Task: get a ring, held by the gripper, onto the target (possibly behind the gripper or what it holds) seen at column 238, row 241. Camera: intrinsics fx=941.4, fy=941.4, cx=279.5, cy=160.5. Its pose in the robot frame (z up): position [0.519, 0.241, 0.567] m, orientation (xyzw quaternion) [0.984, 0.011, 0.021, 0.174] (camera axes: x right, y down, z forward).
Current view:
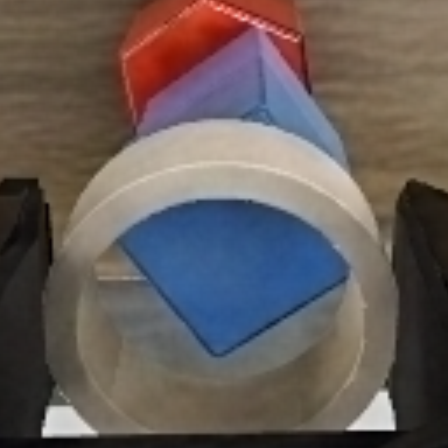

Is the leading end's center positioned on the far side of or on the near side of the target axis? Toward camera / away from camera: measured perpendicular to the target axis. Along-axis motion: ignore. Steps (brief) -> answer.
Leading end at (223, 269), target at (238, 241)
Gap along the axis ≈ 14.1 mm
Pushed straight on, it lands at (225, 224)
Its miss has a component of 16.6 px to the near side
Scale that way ≈ 6.4 px/mm
Offset = 16.6 / 6.4 = 2.6 mm
Answer: Near side
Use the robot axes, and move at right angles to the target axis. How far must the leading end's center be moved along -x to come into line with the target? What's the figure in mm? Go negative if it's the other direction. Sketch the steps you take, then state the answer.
Move right ≈ 1.9 mm, along [1.00, -0.01, 0.00]
Move to the far side ≈ 2.6 mm, along [-0.01, -1.00, 0.00]
x: 1.9 × 1.0 + 2.6 × -0.01 = 1.9 mm
Answer: -1.9
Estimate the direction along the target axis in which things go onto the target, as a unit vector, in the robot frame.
[0.00, 0.00, -1.00]
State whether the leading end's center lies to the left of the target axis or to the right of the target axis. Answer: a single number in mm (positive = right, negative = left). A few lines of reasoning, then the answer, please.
Leading end at (223, 269), target at (238, 241)
Gap along the axis ≈ 14.1 mm
Pushed straight on, it lands at (225, 224)
Its miss has a component of 13.5 px left
Scale that way ≈ 7.01 px/mm
Offset = 13.5 / 7.01 = 1.9 mm
Answer: -1.9
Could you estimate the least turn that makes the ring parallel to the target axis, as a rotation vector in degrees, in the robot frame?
[-1, -1, 0]
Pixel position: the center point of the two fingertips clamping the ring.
(222, 273)
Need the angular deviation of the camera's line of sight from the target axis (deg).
25 degrees
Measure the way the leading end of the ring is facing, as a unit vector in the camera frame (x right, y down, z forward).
[-0.05, -0.35, 0.93]
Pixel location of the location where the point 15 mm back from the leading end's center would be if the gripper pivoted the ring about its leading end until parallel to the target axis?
(220, 328)
